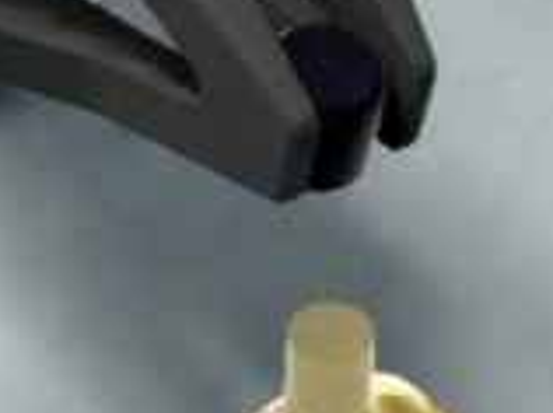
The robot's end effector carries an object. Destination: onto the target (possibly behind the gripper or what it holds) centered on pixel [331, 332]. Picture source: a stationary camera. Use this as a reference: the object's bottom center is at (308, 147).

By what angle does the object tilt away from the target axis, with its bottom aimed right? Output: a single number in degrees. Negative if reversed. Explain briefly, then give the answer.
Bottom at (308, 147)
10 mm back along its center line: (320, 89)
If it were straight, that would be at (311, 81)
The difference has a component of 9.4 px right
At about 8.48 px/mm, that's 9.4 / 8.48 = 1.1 mm
Its tail end leans asin(1.1 / 10) = 6° that way, so its bottom points left
=> -6

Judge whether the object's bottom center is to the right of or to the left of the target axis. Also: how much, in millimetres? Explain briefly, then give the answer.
Bottom at (308, 147), target at (331, 332)
Gap along the axis ≈ 30.2 mm
Pushed straight on, it lands at (301, 327)
Its miss has a component of 29.7 px left
Scale that way ≈ 7.65 px/mm
Offset = 29.7 / 7.65 = 3.9 mm
=> 3.9 mm left

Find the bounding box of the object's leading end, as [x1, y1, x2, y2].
[247, 101, 369, 194]

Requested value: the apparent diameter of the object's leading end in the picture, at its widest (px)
126

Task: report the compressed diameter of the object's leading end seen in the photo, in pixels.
92

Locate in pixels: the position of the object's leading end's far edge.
(311, 101)

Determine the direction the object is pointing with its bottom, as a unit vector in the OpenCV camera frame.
[-0.18, 0.51, 0.84]

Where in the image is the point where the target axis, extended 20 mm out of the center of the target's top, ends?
(337, 217)

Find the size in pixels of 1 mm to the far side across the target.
5.4

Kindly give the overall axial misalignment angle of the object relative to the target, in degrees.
10
